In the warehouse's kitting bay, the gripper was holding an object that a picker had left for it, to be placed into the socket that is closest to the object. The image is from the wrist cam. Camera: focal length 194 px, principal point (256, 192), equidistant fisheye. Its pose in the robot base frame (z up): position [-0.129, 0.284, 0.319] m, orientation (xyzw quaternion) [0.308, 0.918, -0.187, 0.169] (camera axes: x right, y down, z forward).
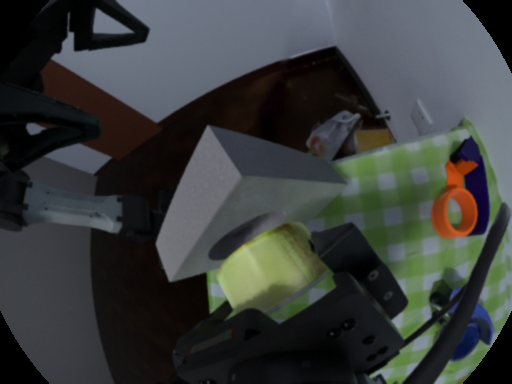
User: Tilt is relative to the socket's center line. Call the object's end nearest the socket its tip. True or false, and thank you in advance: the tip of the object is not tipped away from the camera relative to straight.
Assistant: False
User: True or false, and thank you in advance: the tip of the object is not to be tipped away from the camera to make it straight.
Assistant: True
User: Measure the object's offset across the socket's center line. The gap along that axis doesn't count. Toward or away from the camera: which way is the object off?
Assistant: Toward the camera
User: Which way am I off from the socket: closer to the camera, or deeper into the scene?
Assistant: Closer to the camera.
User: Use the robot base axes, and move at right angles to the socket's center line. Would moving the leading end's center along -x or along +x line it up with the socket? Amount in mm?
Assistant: +x, 11.3 mm
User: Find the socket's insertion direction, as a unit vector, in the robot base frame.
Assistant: [0.00, -1.00, 0.00]
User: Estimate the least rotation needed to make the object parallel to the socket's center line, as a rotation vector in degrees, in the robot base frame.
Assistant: [-8, 0, -4]
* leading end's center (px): (263, 255)
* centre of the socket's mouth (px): (248, 238)
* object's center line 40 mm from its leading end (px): (289, 296)
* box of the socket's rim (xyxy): [208, 210, 285, 260]
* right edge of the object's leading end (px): (304, 228)
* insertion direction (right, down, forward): [-0.50, -0.74, 0.45]
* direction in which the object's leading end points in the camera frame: [-0.49, -0.66, 0.57]
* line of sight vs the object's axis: 72°
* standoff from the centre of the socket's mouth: 26.1 mm
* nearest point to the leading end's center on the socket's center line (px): (262, 260)
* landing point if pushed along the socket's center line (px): (247, 230)
